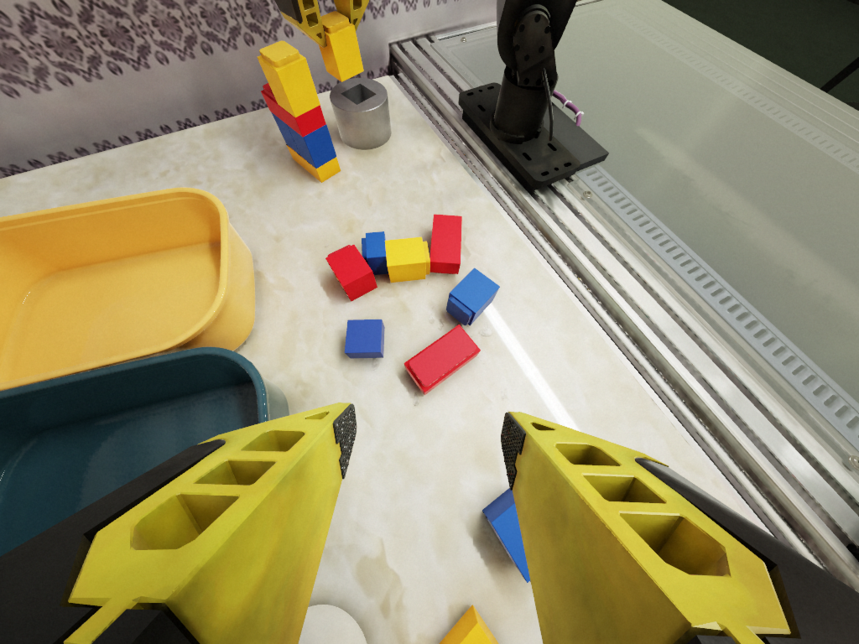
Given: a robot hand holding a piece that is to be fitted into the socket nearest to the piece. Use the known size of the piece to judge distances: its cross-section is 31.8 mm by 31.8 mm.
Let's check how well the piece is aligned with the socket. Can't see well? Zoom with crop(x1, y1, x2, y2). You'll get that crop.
crop(250, 0, 420, 170)
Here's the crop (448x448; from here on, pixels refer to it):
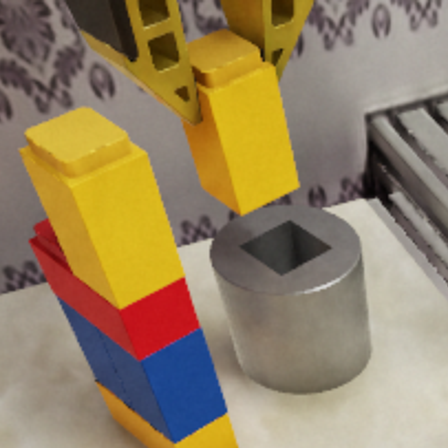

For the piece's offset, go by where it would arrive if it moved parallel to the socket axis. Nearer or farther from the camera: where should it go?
farther

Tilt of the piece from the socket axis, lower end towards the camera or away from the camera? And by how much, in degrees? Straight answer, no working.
Towards, 1.3 deg

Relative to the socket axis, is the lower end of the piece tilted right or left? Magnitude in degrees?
Right, 3.1 deg

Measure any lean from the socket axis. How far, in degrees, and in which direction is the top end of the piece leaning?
3.1° to the left

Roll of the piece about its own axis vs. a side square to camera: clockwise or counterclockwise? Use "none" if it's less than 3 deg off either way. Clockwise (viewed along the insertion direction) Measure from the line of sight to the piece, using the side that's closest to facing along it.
Counterclockwise

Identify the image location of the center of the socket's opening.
(285, 247)

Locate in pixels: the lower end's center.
(250, 187)

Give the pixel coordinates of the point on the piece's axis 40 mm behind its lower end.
(217, 60)

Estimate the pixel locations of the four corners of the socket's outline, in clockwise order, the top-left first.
(238, 246), (289, 219), (333, 248), (281, 276)

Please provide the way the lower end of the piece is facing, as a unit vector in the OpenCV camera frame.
[0.04, 0.39, 0.92]

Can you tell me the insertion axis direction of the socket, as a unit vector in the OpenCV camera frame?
[-0.02, 0.38, 0.92]

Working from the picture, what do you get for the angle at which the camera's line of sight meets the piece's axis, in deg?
67.5 deg

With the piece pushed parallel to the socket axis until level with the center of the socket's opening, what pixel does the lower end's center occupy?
(265, 253)

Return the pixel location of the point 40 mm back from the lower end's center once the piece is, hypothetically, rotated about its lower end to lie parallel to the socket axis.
(223, 61)
